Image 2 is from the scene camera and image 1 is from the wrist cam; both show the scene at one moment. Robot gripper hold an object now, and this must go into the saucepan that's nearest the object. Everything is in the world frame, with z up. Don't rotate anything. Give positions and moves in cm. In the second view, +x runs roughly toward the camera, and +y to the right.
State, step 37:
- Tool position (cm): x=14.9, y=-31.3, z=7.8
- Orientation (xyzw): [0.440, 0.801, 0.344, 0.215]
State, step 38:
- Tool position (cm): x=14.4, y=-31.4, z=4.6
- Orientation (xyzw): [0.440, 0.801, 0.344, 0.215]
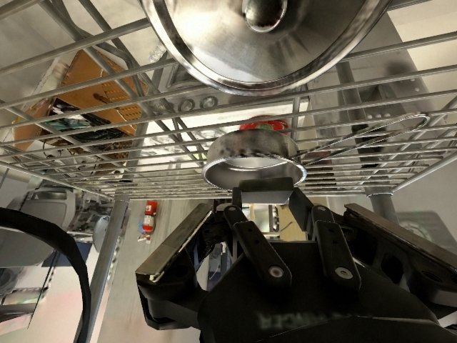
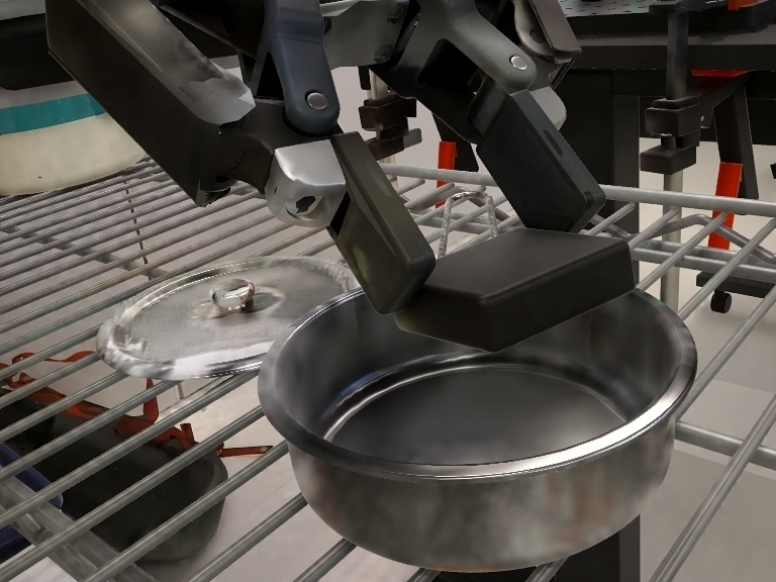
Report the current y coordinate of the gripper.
-31.4 cm
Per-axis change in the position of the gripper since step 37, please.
x=-0.5, y=-0.1, z=-3.2
